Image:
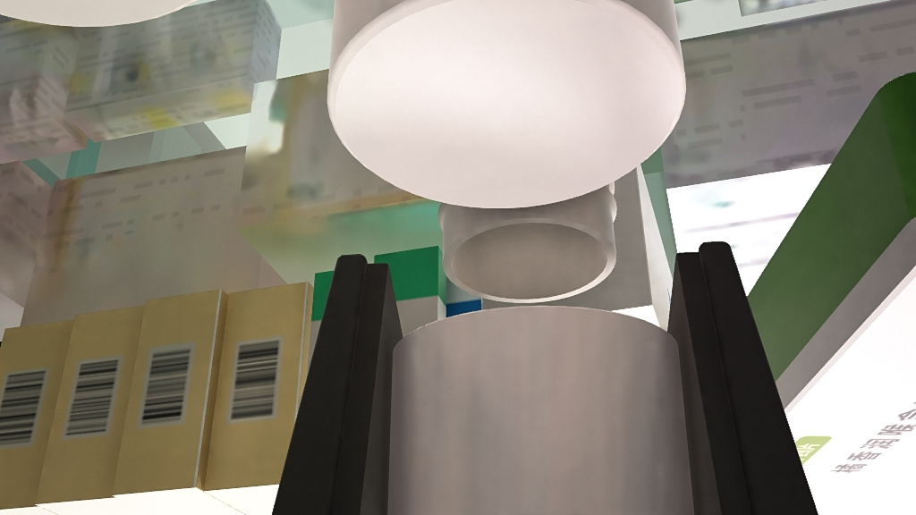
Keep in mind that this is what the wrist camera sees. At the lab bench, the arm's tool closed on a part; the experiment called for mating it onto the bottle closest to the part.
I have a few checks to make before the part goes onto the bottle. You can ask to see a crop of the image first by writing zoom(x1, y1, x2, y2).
zoom(370, 55, 830, 515)
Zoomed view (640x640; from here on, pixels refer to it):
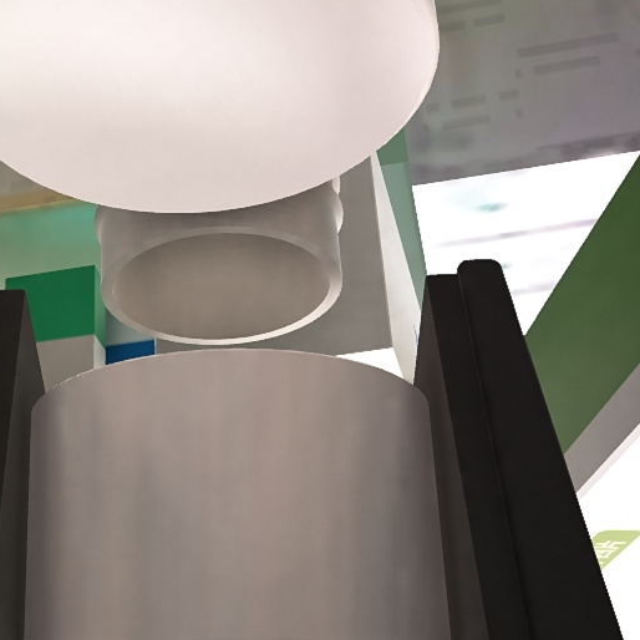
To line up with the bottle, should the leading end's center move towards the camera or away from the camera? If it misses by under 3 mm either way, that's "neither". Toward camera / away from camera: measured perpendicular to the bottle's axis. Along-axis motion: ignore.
neither
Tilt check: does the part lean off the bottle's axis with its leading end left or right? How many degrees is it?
right, 0.9 degrees
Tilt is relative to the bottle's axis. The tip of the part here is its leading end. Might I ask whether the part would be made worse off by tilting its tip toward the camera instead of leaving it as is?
Yes
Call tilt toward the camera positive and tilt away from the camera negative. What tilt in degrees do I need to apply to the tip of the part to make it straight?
-5.3°
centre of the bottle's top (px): [220, 290]
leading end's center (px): [228, 419]
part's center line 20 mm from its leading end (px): [234, 617]
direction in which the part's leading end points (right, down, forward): [0.00, -0.91, 0.41]
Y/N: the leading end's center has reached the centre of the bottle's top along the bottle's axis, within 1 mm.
no
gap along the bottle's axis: 15 mm
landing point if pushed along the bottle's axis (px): [221, 288]
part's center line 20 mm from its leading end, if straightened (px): [237, 613]
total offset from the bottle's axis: 0 mm
